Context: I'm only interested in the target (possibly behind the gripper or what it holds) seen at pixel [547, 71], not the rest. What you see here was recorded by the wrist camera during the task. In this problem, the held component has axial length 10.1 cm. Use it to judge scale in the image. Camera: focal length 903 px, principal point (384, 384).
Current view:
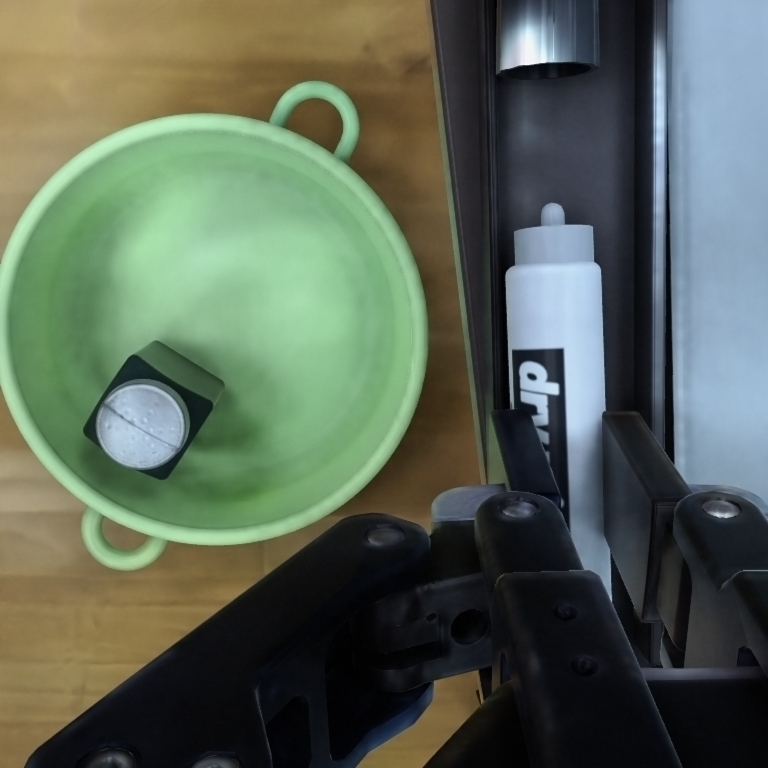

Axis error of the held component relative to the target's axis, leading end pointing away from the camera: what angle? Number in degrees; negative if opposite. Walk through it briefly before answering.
Leading end at (552, 202)
50 mm back along its center line: (561, 469)
If it were straight, that would be at (553, 464)
The difference has a component of 7.2 px closer to the camera
At about 1.34 px/mm, that's 7.2 / 1.34 = 5.4 mm
Its rear end leans asin(5.4 / 50) = 6° that way, so its leading end points farther from the camera
Answer: 6

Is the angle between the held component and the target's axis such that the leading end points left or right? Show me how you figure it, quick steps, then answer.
Leading end at (552, 202)
50 mm back along its center line: (561, 469)
If it were straight, that would be at (553, 464)
The difference has a component of 7.2 px right
At about 5.31 px/mm, that's 7.2 / 5.31 = 1.4 mm
Its rear end leans asin(1.4 / 50) = 2° that way, so its leading end points left
Answer: Left

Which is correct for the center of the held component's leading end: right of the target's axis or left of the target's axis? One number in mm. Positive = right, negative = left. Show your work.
Leading end at (552, 202), target at (547, 71)
Gap along the axis ≈ 23.7 mm
Pushed straight in, it lands at (551, 69)
Its miss has a component of 3.9 px right
Scale that way ≈ 5.59 px/mm
Offset = 3.9 / 5.59 = 0.7 mm
Answer: 0.7
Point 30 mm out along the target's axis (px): (548, 236)
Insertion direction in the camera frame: [-0.04, -0.99, -0.16]
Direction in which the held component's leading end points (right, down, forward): [-0.04, -1.00, -0.05]
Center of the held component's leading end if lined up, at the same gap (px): (548, 202)
